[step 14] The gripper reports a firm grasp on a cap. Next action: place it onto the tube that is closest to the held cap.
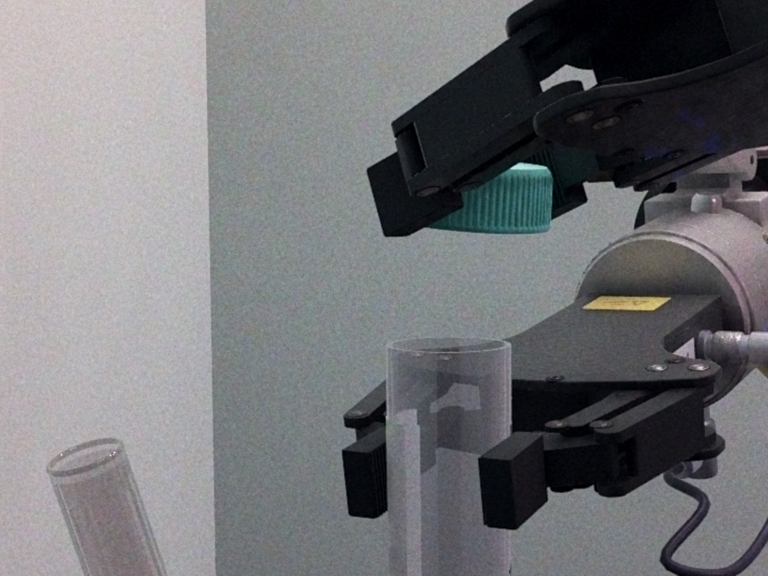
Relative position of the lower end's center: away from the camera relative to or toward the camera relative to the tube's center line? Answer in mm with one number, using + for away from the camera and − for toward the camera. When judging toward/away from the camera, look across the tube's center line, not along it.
3.0
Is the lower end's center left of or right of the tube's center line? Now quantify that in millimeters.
Right, 5.8 mm
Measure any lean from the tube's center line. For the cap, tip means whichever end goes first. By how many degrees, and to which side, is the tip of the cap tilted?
4° to the left
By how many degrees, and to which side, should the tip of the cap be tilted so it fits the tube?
4° to the right
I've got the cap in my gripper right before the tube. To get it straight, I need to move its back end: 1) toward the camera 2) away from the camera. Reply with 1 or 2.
2
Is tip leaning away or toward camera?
away
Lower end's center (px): (473, 224)
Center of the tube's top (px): (448, 343)
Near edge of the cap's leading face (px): (474, 232)
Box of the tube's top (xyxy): [385, 336, 511, 351]
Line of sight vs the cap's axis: 84 deg
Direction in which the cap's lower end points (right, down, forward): [-0.06, 0.99, 0.15]
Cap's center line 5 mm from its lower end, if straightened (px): (473, 202)
